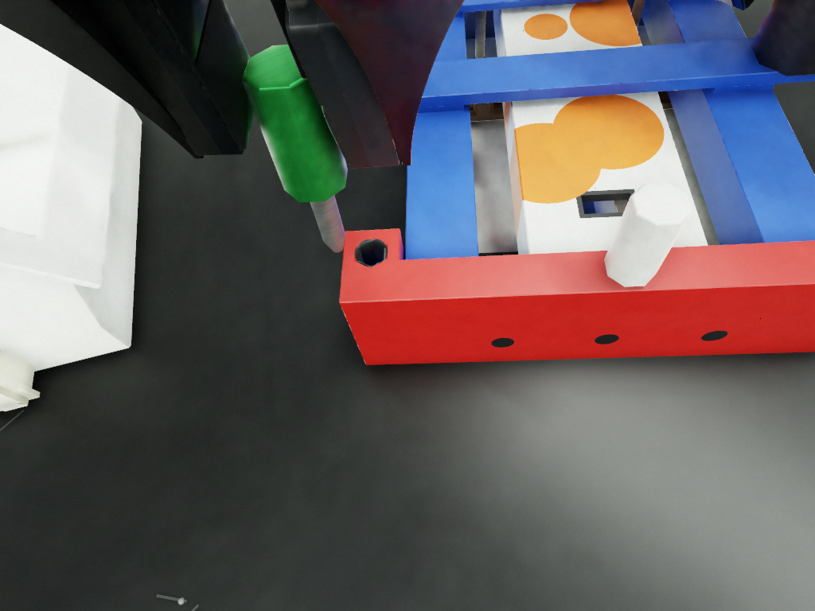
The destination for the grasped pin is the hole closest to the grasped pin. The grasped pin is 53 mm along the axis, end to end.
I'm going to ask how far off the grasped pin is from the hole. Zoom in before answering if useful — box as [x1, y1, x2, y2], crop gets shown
[250, 150, 430, 330]
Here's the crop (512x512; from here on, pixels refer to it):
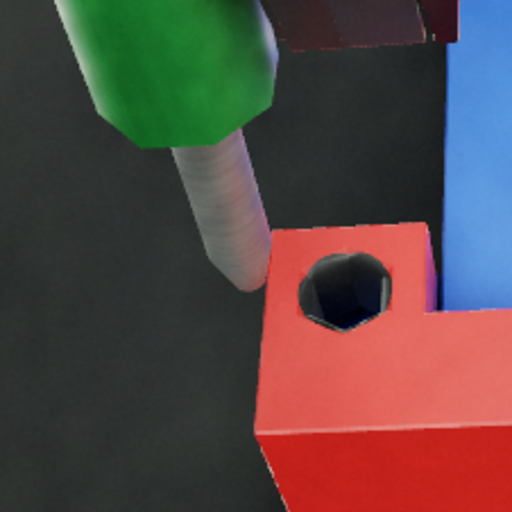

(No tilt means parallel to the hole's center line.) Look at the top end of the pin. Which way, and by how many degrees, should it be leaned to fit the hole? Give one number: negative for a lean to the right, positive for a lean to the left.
+2°

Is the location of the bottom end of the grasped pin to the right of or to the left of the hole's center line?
Left

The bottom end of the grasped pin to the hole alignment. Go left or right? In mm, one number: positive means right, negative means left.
+8.4

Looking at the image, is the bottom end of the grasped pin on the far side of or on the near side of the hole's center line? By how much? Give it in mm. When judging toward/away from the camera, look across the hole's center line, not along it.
0.6 mm to the near side

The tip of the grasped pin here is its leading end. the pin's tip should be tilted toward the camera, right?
no

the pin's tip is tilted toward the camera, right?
yes

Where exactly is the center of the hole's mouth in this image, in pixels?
(345, 289)

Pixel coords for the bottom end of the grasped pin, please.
(250, 280)

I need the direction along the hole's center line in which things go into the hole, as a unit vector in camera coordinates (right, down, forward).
[0.10, 0.49, 0.87]

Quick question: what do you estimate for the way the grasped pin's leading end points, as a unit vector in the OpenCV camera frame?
[0.09, 0.55, 0.83]

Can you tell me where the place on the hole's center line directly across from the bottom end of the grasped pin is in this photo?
(334, 249)

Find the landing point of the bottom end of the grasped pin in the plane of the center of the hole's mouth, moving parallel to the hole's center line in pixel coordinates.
(264, 319)
